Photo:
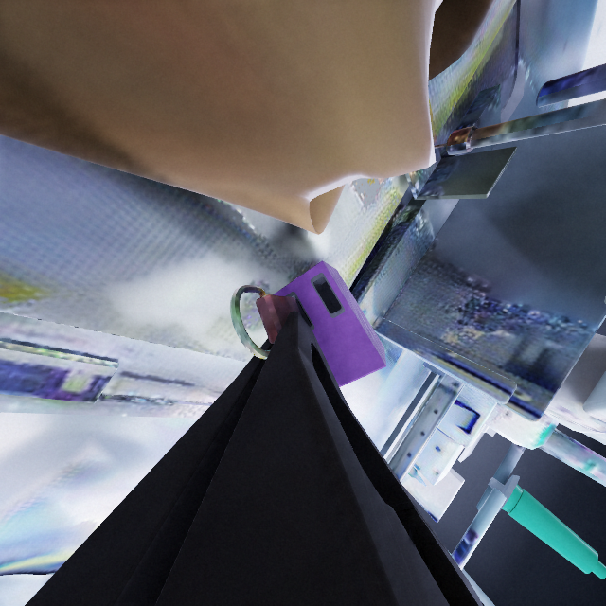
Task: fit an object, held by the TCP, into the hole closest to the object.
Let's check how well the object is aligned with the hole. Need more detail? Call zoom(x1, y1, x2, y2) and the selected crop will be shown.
zoom(180, 240, 330, 390)
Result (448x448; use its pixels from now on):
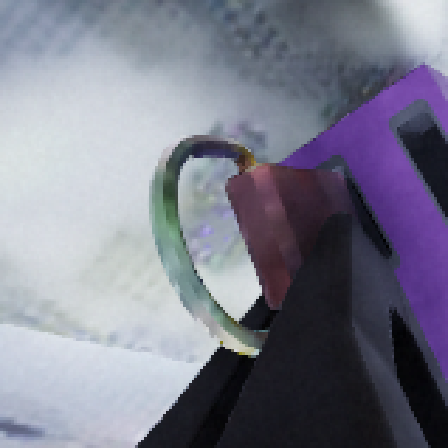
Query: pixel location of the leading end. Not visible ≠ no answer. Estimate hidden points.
(346, 222)
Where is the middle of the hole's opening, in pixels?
(353, 218)
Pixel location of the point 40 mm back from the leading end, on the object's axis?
(208, 246)
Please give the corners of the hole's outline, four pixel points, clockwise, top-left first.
(313, 182), (342, 163), (394, 255), (364, 273)
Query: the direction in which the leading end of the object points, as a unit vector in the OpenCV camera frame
[0.29, 0.00, 0.96]
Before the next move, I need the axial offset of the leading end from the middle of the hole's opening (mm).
3 mm
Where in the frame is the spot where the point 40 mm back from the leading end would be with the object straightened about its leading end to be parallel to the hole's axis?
(187, 259)
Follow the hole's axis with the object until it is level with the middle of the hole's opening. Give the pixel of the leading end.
(352, 221)
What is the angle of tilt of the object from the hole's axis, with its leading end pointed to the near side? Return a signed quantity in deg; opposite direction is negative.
-4
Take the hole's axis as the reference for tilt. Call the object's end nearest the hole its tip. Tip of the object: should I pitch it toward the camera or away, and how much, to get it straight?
Toward, 4°
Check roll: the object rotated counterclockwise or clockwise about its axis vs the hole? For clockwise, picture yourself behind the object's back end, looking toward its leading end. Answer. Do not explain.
clockwise
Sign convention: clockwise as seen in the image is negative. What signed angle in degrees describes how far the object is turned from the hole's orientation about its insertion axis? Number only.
-8
